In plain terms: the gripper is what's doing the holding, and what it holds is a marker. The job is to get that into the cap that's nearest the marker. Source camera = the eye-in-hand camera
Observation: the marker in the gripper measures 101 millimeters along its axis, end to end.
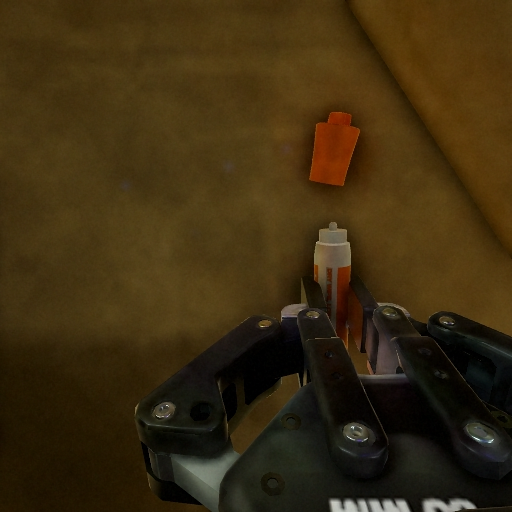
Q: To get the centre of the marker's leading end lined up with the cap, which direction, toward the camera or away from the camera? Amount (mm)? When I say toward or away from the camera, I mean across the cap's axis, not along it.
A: Hard to tell from this view: somewhere between 9.0 mm toward and 19.0 mm away. A closer look or another angle would help.
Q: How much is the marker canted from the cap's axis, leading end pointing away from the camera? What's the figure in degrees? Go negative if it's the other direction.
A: +3
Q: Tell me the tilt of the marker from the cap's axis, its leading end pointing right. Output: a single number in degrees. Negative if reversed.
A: -11
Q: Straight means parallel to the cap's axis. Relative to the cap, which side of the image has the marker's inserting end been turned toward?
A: Left
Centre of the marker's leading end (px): [333, 221]
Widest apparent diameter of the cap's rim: 31 px
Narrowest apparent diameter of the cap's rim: 2 px
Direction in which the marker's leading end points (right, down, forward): [-0.03, -0.98, -0.22]
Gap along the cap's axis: 17.2 mm
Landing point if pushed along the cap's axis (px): [341, 184]
